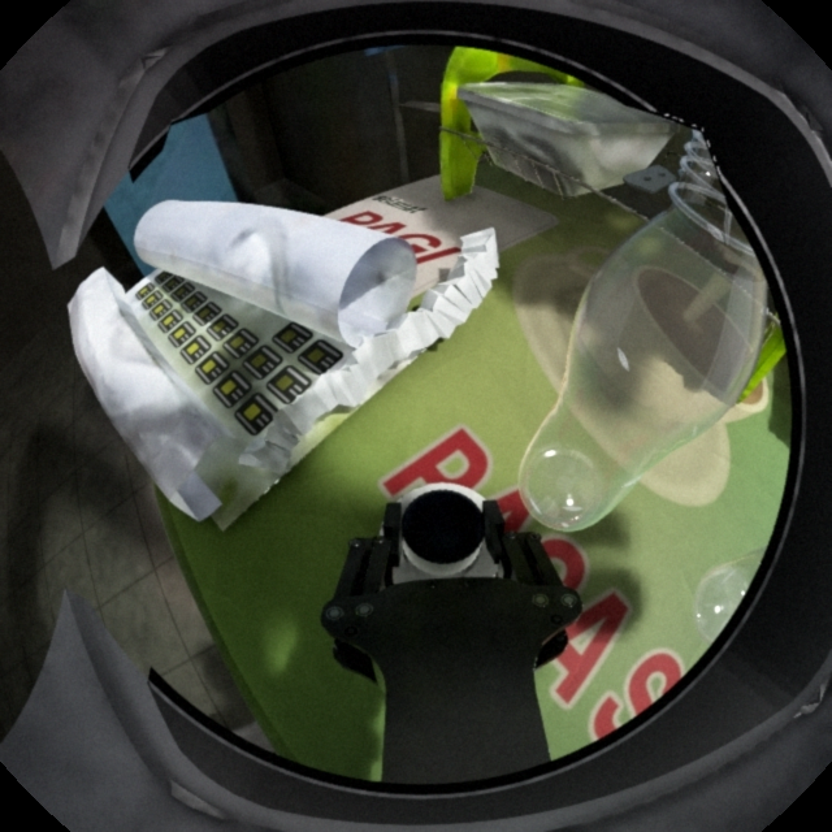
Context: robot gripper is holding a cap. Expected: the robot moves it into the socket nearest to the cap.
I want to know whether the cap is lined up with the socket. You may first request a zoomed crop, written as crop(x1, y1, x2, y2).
crop(380, 470, 520, 610)
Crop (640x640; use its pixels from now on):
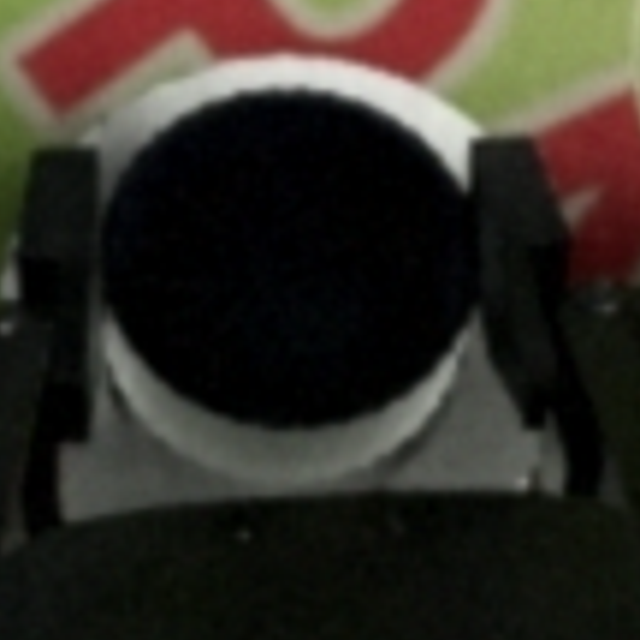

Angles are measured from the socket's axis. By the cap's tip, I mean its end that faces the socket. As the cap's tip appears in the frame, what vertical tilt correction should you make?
Tip tilted up

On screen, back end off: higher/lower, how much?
Higher, 11°

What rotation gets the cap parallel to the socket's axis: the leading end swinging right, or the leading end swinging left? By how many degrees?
right, 3°

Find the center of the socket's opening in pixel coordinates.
[283, 324]

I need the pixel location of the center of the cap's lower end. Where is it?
[281, 320]

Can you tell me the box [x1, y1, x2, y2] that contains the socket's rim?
[96, 148, 469, 509]

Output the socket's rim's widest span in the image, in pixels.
375 px

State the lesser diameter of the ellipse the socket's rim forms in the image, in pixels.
360 px

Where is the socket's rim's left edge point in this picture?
[95, 327]

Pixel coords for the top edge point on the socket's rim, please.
[279, 147]

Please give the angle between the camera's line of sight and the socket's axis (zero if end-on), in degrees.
12°

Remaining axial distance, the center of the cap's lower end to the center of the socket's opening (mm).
Hard to tell when looking along the axis: roughly 2 to 23 mm. A look from the side would settle it.

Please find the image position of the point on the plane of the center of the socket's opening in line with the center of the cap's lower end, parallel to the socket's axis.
[281, 331]

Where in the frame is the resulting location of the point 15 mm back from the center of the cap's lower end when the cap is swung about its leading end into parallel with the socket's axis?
[282, 289]

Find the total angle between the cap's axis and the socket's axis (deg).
11°
